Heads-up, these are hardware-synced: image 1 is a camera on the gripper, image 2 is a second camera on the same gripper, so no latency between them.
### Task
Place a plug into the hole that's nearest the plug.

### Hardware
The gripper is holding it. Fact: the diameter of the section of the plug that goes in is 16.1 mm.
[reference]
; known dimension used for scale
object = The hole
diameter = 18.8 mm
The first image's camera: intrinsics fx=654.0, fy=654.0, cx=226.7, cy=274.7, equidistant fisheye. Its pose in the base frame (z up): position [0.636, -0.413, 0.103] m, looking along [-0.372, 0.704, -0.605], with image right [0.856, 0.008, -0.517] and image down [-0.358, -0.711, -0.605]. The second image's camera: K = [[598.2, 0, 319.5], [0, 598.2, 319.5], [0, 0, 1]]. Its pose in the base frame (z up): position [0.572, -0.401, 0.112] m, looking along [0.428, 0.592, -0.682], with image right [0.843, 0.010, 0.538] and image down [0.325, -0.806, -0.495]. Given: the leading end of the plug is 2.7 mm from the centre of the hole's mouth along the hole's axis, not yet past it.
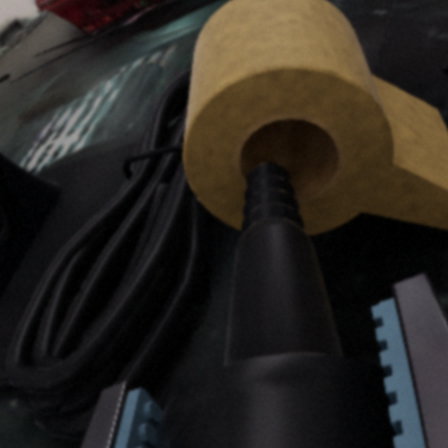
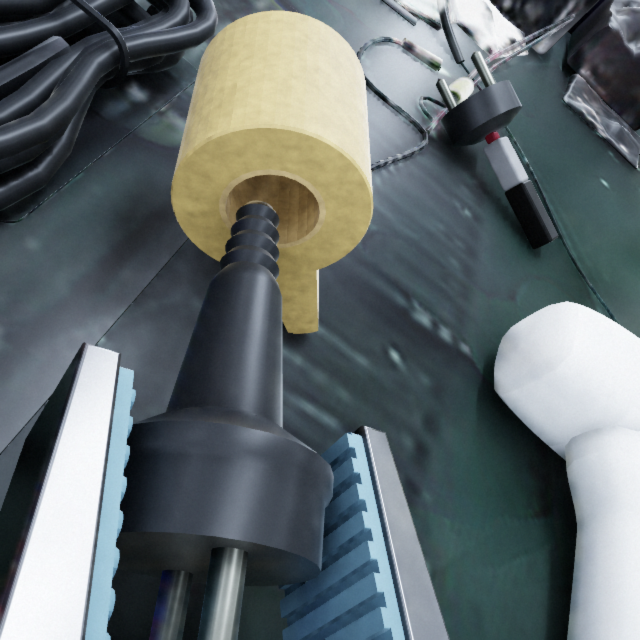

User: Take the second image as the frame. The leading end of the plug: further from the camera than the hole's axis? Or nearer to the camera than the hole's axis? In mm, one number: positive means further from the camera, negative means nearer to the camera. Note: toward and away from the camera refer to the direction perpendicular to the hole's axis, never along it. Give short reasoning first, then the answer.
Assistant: The second image: leading end at (259,207), hole at (272,211)
The first image: leading end at (267,170), hole at (289,161)
Let g be the gap along the axis, d the offset away from the second image's camera, and s the offset to the right in the second image
s ≈ -2.7 mm
In the second image it looks -0.5 mm out along the axis: 0.69 g + 0.72 d + 0.01 s = -0.5
In the first image it looks -4.2 mm across the axis (right is positive): 0.73 d + 0.68 s = -4.2
Solving: g = 2.7 mm, d = -3.2 mm
Final answer: -3.2

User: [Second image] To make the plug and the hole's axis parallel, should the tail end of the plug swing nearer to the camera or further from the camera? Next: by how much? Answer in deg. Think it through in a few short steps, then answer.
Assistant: If it were straight, the plug would be seen about 43° from end-on
It's seen about 47° from end-on
Its tail end leans 47 - 43 = 4° further from the camera, so its leading end points nearer to the camera
Final answer: nearer, 4°

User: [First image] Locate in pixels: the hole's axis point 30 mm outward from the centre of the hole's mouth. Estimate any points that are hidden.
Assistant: (301,273)

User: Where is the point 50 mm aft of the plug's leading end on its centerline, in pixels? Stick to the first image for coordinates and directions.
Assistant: (287,410)

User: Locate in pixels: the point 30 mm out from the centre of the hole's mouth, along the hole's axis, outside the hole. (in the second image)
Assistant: (262,334)

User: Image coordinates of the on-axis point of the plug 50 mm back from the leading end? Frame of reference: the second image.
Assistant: (219,455)

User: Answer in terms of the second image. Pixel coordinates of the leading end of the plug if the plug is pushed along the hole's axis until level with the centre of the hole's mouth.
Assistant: (260,198)

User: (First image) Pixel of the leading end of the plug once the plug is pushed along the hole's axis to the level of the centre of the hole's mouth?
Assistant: (267,162)
